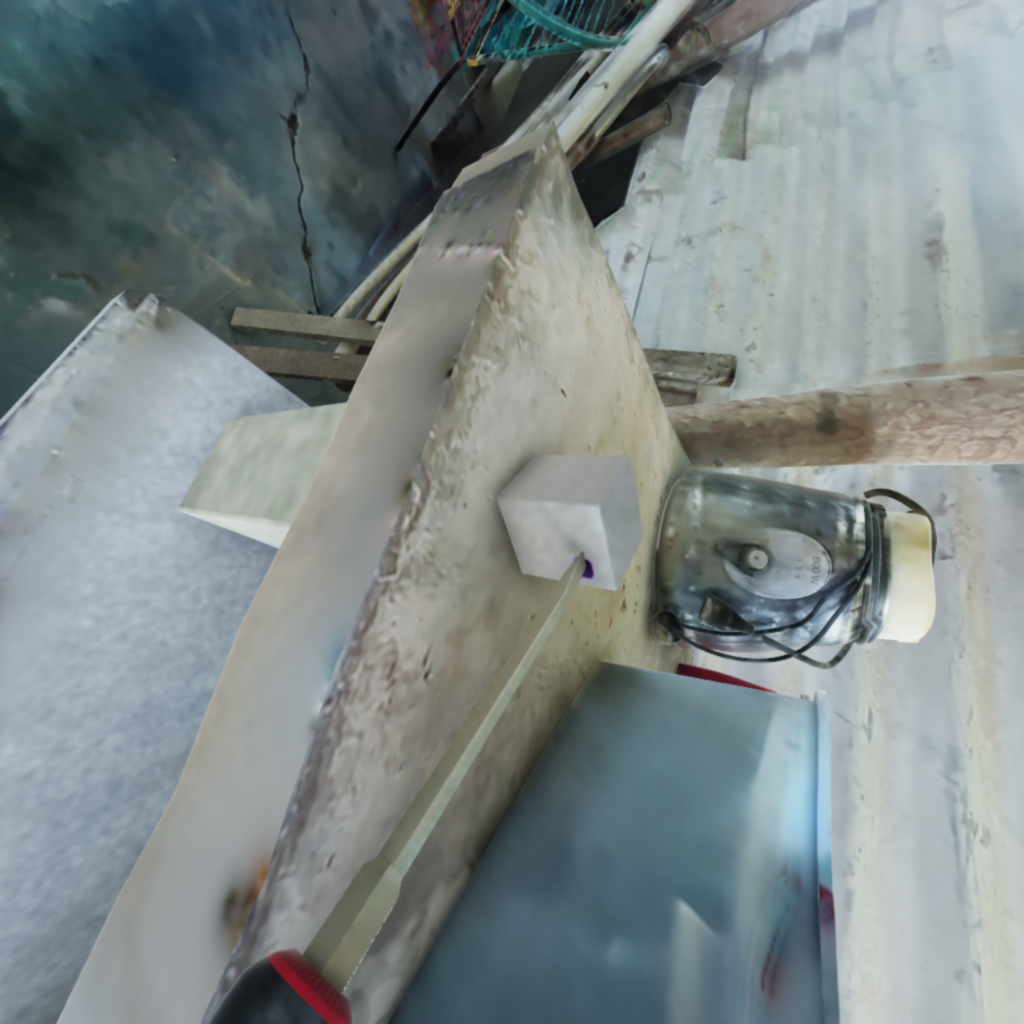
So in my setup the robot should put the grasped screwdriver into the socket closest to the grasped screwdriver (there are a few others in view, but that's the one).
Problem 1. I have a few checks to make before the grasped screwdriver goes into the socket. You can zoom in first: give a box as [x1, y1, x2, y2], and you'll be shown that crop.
[530, 510, 640, 620]
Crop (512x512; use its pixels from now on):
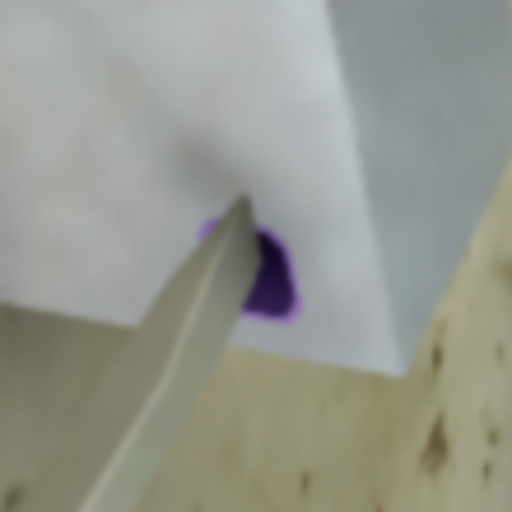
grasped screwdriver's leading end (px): (251, 229)
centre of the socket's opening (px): (250, 271)
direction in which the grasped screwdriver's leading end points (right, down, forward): [0.48, -0.51, 0.71]
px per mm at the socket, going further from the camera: 6.9
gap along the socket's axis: 1.6 mm
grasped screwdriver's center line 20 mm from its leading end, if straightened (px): (159, 382)
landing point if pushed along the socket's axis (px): (258, 217)
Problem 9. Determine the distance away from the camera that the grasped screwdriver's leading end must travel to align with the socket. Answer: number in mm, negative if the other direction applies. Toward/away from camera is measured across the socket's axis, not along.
7.1
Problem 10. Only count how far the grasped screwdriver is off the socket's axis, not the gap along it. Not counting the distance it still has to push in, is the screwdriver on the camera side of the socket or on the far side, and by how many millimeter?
On the camera side, 7.1 mm.
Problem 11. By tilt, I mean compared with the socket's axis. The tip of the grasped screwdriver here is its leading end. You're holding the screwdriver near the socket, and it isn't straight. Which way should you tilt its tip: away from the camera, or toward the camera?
toward
